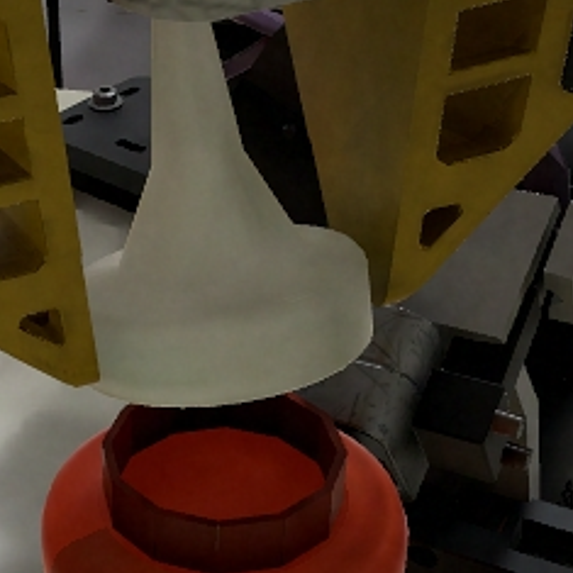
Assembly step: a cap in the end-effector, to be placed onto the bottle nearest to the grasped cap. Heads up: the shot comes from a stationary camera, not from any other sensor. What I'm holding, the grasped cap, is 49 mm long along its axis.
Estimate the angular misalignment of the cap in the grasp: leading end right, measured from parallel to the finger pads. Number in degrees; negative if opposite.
-1.5
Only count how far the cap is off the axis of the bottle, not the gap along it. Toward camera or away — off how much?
1.9 mm away from the camera.
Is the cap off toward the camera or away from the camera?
away from the camera
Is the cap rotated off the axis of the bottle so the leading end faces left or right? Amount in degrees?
8.1 deg right
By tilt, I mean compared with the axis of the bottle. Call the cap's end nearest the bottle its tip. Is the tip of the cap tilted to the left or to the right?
The tip is tilted to the right.
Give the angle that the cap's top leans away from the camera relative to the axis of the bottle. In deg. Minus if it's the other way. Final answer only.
13.7
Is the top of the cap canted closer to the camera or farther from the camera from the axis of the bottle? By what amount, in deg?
13.7 deg farther
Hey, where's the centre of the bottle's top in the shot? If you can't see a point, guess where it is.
(223, 447)
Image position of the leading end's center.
(222, 352)
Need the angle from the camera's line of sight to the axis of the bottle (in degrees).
51.7
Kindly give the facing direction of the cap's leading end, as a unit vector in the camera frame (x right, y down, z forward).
[0.17, 0.91, 0.38]
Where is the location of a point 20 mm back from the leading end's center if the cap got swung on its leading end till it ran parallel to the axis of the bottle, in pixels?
(226, 224)
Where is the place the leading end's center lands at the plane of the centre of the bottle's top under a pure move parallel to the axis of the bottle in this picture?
(220, 439)
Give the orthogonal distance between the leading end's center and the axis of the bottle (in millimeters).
1.9
